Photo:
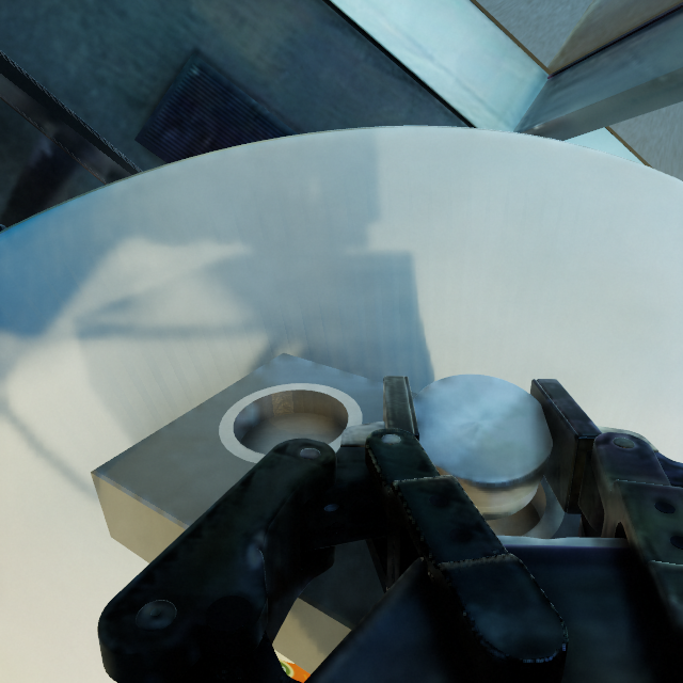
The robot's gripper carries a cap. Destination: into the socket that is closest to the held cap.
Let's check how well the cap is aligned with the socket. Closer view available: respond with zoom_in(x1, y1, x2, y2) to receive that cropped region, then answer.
zoom_in(310, 350, 580, 620)
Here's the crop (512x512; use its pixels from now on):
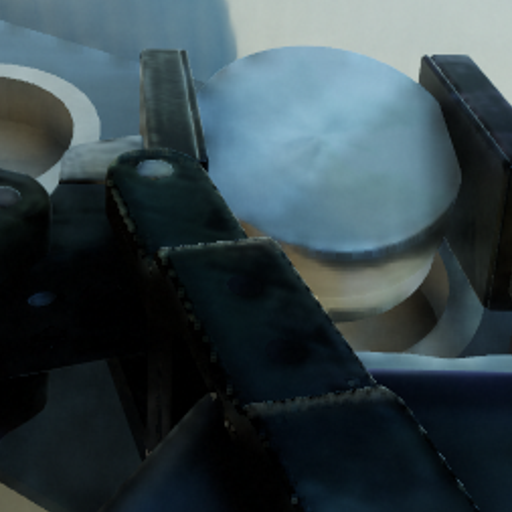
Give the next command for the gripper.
Swing the cap's tail end 3° to the left and 13° away from the viewer, pivoting on its leading end. Shift the cap 5 mm toward the viewer. Then push it straight in.
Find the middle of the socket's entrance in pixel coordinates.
(306, 264)
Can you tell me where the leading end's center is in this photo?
(308, 214)
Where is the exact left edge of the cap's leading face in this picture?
(186, 196)
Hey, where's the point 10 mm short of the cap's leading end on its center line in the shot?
(315, 172)
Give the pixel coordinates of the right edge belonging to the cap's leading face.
(436, 233)
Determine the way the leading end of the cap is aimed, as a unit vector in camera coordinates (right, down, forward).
[0.05, 0.77, 0.64]
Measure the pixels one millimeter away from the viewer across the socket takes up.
4.4
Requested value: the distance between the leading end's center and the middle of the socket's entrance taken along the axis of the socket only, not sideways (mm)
5
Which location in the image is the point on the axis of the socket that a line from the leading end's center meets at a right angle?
(308, 236)
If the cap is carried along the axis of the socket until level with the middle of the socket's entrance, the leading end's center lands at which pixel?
(307, 241)
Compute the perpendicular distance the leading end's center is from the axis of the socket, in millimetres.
5
